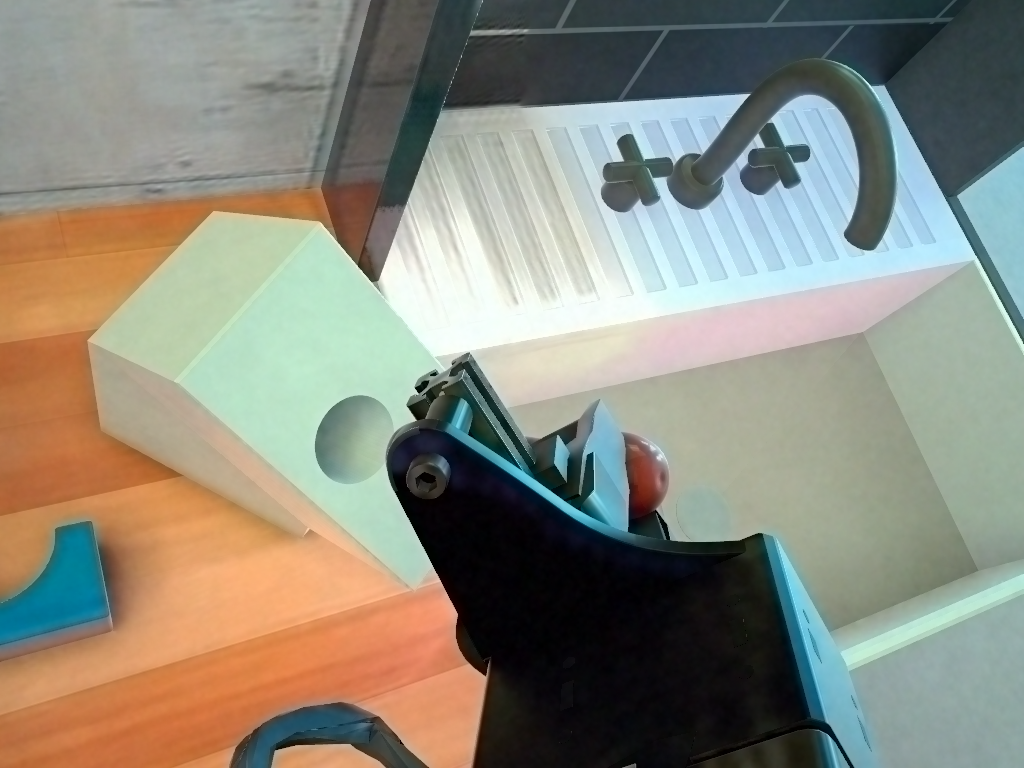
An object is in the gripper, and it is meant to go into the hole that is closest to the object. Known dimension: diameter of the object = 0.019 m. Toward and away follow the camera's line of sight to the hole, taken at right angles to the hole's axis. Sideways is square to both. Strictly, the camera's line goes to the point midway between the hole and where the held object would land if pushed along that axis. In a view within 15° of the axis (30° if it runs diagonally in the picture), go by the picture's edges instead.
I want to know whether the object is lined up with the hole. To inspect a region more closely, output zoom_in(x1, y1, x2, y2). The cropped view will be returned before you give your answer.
zoom_in(300, 370, 490, 560)
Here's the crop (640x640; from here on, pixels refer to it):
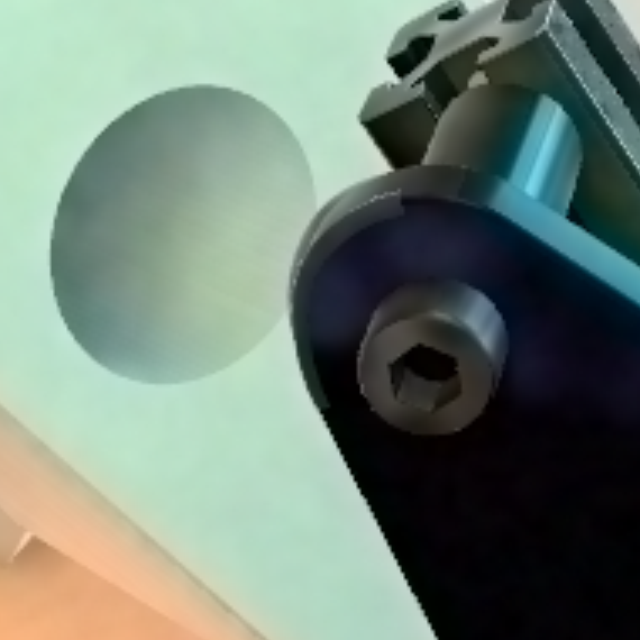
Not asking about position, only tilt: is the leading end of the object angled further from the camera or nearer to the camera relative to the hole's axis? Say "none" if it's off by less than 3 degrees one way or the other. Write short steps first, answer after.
If it were straight, the object would be seen about 38° from end-on
It's seen about 46° from end-on
Its rear end leans 46 - 38 = 8° further from the camera, so its leading end points nearer to the camera
Final answer: Nearer
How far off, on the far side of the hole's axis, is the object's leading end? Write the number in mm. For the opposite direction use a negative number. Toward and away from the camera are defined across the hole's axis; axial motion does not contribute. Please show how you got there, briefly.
Leading end at (355, 289), hole at (187, 235)
Gap along the axis ≈ 13.7 mm
Pushed straight in, it lands at (256, 247)
Its miss has a component of 67.7 px further from the camera
Scale that way ≈ 10.64 px/mm
Offset = 67.7 / 10.64 = 6.4 mm
Final answer: 6.4
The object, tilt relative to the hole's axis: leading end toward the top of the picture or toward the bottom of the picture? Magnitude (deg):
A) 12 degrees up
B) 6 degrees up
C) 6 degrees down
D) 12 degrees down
D
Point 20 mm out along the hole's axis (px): (333, 298)
